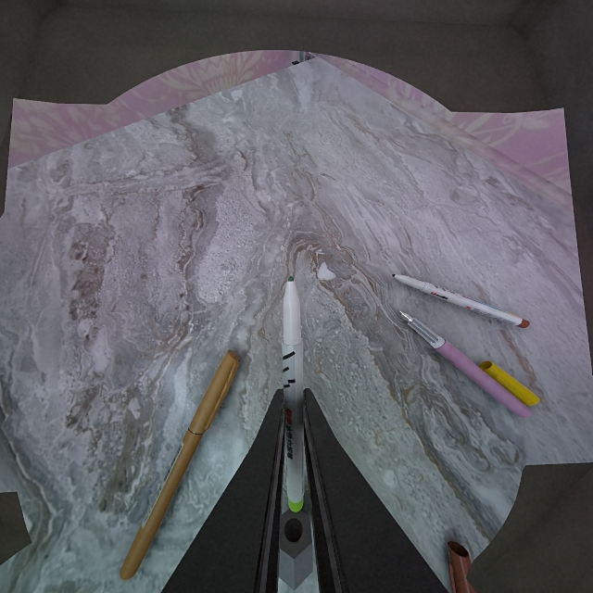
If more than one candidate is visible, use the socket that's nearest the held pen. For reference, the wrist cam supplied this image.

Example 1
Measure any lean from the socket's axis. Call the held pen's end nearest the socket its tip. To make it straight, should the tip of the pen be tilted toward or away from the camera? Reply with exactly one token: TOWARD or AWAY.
TOWARD
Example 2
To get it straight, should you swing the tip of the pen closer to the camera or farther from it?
closer
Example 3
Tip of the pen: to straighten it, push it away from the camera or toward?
Toward
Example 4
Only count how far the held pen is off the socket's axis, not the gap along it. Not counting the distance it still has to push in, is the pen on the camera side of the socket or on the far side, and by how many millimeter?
On the camera side, 2.7 mm.
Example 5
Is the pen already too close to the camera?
Yes
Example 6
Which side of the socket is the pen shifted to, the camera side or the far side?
The camera side, 2.7 mm.
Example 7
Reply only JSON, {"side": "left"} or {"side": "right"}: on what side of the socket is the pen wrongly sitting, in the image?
{"side": "right"}
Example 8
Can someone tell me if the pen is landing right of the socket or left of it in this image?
It's landing right of it.
